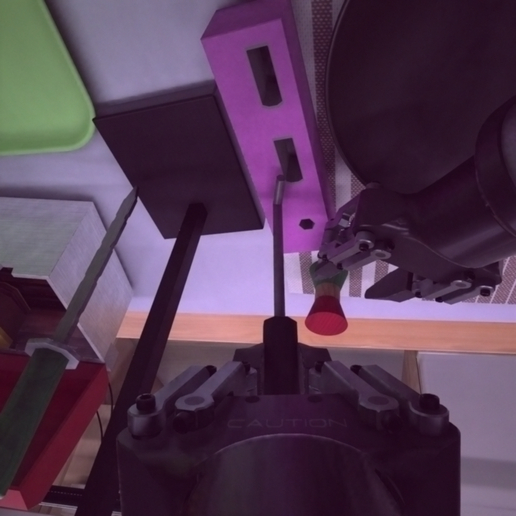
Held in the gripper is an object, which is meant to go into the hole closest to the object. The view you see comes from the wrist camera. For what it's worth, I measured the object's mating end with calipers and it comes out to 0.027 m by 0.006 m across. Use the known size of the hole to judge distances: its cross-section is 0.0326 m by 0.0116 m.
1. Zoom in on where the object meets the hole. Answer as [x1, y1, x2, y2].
[150, 60, 390, 300]
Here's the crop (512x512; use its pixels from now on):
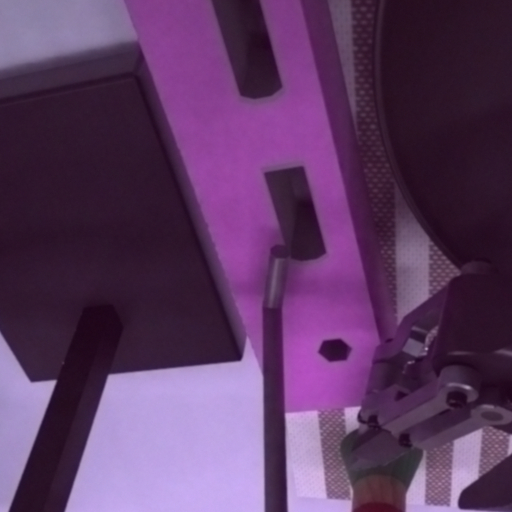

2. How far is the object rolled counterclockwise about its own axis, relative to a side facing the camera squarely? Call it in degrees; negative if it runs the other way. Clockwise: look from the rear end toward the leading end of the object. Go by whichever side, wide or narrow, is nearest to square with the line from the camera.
-7

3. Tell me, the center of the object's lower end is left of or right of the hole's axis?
left

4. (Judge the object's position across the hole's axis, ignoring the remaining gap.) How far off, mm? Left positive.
3.3 mm

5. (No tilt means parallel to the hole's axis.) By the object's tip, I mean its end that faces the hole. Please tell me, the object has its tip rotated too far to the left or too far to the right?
Too far to the left.

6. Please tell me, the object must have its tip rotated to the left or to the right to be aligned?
To the right.

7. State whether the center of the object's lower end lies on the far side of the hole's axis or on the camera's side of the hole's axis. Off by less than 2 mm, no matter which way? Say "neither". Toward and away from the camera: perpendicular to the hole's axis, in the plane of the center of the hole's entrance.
far side

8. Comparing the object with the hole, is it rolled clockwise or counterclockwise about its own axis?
clockwise

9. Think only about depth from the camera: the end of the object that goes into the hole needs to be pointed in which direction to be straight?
Away from the camera

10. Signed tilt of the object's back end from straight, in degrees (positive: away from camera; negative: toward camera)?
+6°

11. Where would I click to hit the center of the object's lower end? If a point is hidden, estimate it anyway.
[275, 276]

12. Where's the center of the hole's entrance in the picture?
[296, 216]

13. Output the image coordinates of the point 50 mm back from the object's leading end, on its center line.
[278, 410]

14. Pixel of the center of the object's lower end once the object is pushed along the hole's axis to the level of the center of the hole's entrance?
[277, 264]
